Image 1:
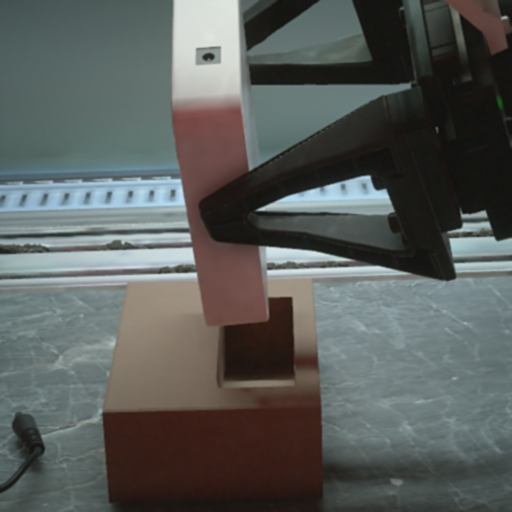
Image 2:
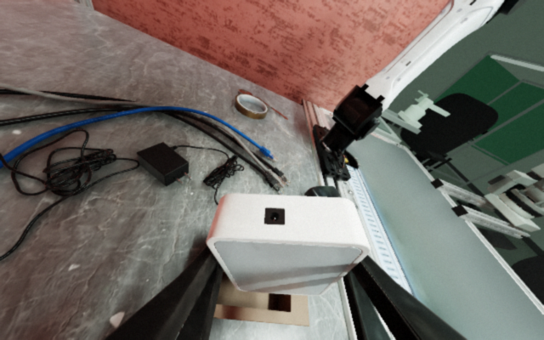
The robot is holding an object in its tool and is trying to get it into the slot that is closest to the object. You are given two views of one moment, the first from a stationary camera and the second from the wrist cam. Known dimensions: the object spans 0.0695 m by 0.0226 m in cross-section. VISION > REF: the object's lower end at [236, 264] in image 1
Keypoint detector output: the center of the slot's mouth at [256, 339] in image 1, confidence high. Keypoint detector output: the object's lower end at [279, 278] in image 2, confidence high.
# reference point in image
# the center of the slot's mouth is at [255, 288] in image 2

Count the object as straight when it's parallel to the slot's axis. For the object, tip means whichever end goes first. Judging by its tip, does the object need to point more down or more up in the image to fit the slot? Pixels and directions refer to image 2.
up
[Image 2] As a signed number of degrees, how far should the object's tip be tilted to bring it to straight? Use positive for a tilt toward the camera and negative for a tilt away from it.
+20.0°
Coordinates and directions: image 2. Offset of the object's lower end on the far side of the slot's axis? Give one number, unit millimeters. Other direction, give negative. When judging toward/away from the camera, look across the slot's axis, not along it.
14.6
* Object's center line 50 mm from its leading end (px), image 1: [222, 164]
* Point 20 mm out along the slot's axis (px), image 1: [254, 289]
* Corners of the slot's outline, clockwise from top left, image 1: [220, 298], [292, 296], [296, 386], [215, 388]
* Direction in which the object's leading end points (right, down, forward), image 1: [0.09, 0.70, 0.71]
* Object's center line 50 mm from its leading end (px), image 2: [281, 257]
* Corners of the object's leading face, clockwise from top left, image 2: [246, 262], [312, 266], [316, 296], [242, 291]
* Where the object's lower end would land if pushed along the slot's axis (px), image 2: [268, 282]
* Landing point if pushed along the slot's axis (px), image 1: [239, 324]
